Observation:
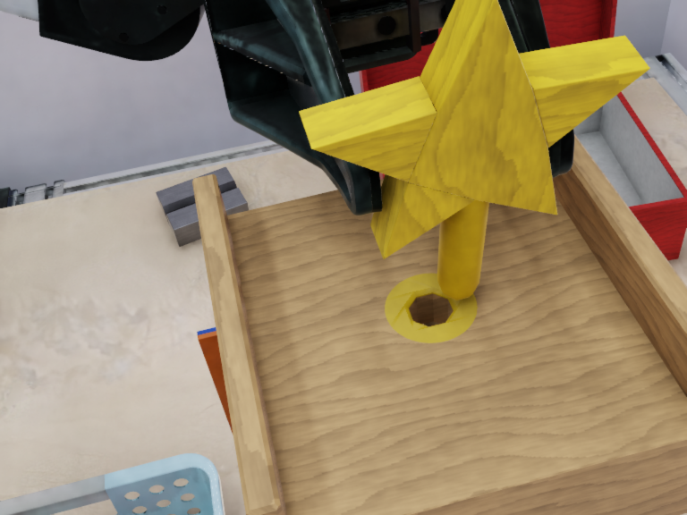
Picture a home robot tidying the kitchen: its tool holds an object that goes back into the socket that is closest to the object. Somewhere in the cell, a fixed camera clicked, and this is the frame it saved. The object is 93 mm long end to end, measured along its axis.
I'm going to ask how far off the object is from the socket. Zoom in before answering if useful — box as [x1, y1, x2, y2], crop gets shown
[380, 160, 580, 360]
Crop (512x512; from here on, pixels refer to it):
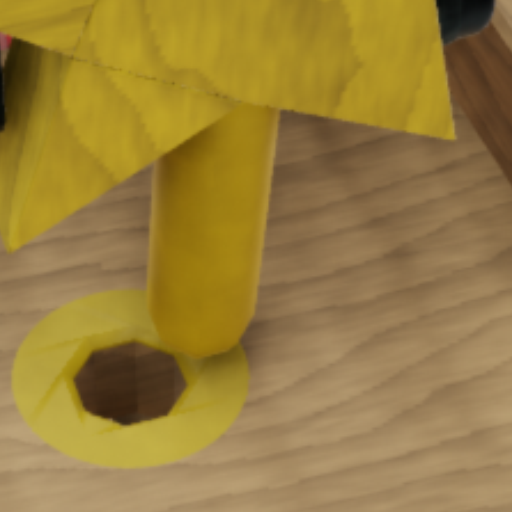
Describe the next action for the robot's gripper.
Tilt the object's rear end 2.9° to the left and 7.6° away from the viewer, pivoting on its leading end. Shift the object 7 mm to the left and 4 mm toward the viewer. Then slide it straight in.
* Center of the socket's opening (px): [129, 375]
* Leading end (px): [198, 325]
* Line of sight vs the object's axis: 34.5°
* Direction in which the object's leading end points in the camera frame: [0.06, 0.59, 0.80]
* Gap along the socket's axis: 3 mm
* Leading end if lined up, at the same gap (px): [128, 353]
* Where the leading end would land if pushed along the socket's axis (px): [198, 347]
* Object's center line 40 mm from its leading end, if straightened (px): [196, 22]
